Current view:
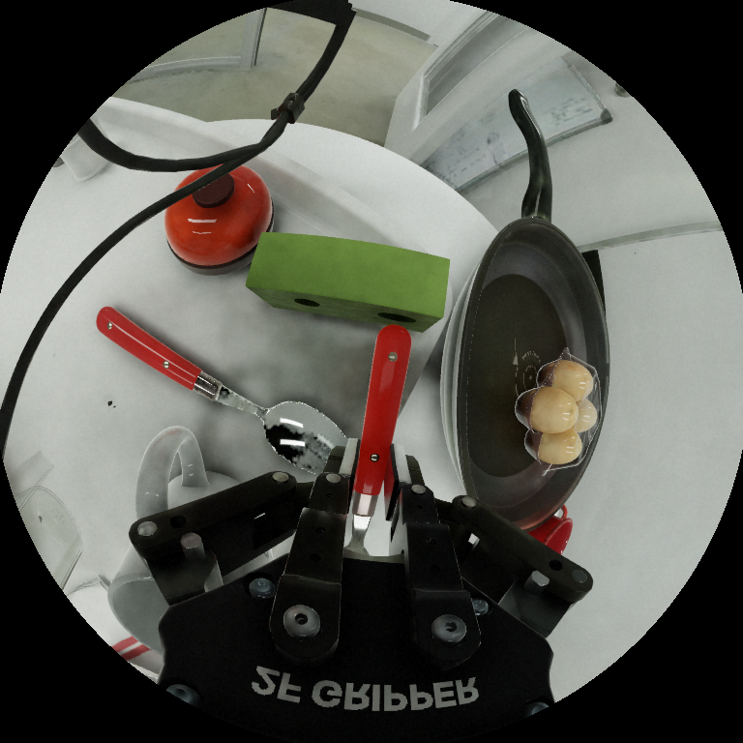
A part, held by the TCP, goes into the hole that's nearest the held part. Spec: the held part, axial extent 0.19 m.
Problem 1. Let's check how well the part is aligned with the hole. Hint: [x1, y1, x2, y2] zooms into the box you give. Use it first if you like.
[320, 250, 480, 410]
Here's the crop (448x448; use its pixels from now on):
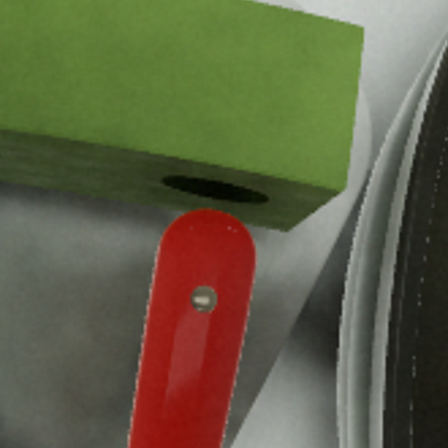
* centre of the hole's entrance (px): (215, 190)
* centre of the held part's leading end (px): (215, 210)
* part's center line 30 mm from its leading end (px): (186, 376)
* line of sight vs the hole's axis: 76°
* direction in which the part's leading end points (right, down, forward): [0.17, -0.98, 0.02]
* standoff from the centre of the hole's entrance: 0.0033 m
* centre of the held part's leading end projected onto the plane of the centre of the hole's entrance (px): (218, 193)
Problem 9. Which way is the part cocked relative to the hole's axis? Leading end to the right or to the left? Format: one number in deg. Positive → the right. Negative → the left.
0
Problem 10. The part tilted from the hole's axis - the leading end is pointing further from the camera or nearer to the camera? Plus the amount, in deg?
0°
